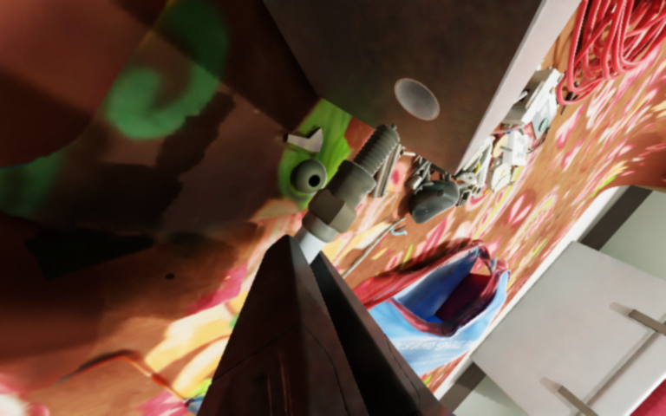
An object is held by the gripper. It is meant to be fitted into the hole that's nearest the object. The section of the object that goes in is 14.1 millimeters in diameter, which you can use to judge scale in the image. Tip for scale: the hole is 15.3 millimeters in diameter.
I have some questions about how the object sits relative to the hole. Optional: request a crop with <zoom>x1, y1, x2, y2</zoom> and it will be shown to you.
<zoom>250, 50, 460, 260</zoom>
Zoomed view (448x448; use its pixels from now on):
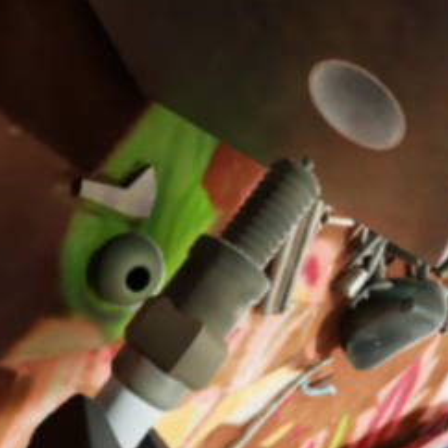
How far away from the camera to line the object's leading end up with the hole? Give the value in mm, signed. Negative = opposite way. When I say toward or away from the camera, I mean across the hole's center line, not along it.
-5.5
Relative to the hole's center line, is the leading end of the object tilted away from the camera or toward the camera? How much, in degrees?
Away, 3°
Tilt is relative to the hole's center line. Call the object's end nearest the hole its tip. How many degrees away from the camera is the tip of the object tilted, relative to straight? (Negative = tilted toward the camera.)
3°
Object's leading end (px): [309, 160]
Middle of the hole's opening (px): [354, 107]
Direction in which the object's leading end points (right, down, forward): [0.59, -0.81, 0.01]
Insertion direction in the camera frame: [0.64, -0.77, -0.04]
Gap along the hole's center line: 7.9 mm
